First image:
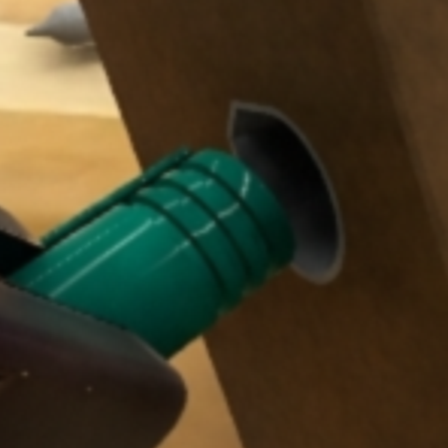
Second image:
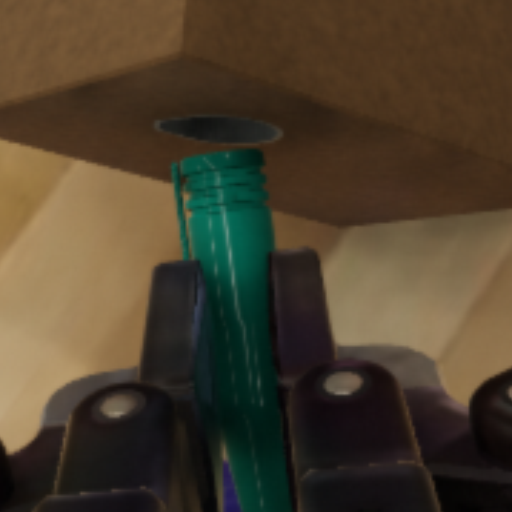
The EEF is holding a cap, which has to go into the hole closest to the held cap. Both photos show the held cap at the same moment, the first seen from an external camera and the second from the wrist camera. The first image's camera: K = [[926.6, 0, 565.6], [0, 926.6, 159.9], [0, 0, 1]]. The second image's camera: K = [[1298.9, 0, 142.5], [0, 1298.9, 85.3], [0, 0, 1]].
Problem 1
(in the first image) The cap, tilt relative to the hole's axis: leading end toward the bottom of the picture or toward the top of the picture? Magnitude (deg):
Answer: up, 15 deg

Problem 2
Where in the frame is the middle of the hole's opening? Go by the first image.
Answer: x=282, y=187

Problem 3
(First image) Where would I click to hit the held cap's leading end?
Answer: x=243, y=200

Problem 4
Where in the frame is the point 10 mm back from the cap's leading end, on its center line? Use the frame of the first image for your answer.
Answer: x=143, y=273

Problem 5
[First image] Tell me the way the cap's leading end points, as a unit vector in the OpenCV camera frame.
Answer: [0.58, -0.55, 0.61]

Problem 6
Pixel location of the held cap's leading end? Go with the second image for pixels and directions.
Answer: x=215, y=155

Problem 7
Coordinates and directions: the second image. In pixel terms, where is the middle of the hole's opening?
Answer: x=217, y=130

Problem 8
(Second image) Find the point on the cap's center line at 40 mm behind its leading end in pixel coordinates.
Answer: x=257, y=440

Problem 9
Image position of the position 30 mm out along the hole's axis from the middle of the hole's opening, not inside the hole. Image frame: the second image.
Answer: x=202, y=340

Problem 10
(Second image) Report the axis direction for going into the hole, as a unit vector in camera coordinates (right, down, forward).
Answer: [0.09, -0.96, 0.28]

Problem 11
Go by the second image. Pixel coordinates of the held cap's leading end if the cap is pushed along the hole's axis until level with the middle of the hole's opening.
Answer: x=217, y=129

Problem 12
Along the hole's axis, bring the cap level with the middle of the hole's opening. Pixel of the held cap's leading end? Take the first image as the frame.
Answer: x=282, y=185
